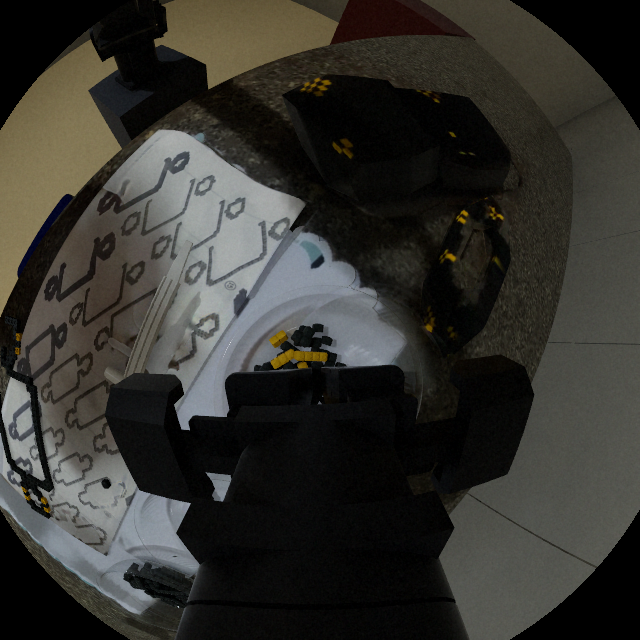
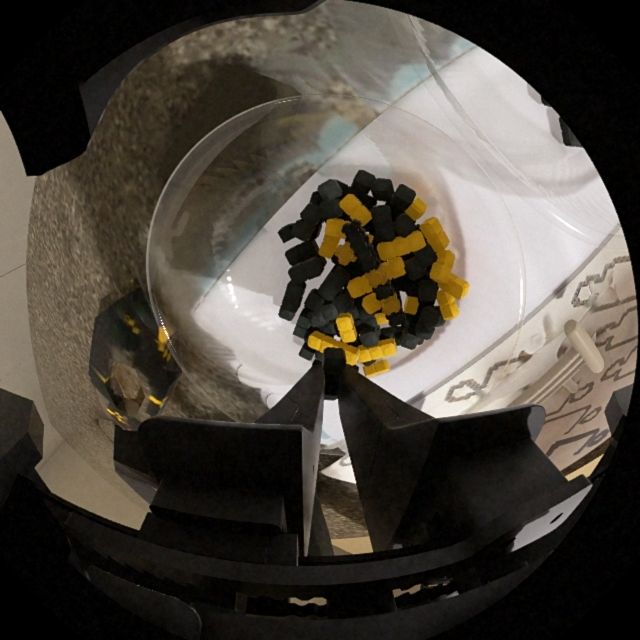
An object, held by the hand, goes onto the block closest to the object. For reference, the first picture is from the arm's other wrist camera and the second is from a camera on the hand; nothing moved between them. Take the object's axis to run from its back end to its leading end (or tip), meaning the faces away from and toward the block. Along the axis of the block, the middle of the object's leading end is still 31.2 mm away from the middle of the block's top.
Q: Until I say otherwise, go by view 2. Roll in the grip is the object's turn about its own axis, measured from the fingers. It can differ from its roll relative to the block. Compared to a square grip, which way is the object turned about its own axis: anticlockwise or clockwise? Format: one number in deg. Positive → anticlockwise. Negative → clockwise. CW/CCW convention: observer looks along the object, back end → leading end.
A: -5
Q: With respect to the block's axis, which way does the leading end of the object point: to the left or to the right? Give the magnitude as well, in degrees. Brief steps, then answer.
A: Leading end at (330, 369)
10 mm back along its center line: (332, 386)
If it were straight, that would be at (325, 385)
The difference has a component of 6.6 px to the right
At about 2.6 px/mm, that's 6.6 / 2.6 = 2.5 mm
Its back end leans asin(2.5 / 10) = 14° that way, so its leading end points to the left
Final answer: 14° left
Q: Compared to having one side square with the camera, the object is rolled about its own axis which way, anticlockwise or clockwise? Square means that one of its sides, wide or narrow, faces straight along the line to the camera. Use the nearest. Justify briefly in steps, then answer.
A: Across its leading end, its midline runs from (320, 369) to (340, 370)
Square to the camera, that would run from (320, 370) to (340, 368)
So it's rolled about 13° clockwise
Final answer: Clockwise
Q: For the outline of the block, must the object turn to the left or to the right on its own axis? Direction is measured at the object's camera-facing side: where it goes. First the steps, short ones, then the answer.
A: Across its leading end, its midline runs from (320, 369) to (340, 370)
Matched to the block, that would run from (320, 372) to (340, 367)
So it's rolled about 25° to the right
Final answer: Left
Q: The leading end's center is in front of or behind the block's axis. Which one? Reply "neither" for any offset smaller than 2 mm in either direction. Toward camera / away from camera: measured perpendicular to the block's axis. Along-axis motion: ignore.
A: neither
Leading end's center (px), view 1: (316, 377)
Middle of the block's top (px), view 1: (305, 371)
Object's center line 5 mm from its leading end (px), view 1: (316, 378)
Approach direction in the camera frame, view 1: [-0.26, 0.03, 0.97]
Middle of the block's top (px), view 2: (345, 331)
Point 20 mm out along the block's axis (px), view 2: (339, 353)
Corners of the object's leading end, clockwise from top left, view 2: (324, 346), (345, 348), (336, 390), (316, 389)
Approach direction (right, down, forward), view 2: [0.22, -0.47, 0.86]
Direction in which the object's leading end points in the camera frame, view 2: [-0.04, -0.51, 0.86]
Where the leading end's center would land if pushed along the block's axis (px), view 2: (342, 331)
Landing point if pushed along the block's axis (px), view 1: (307, 370)
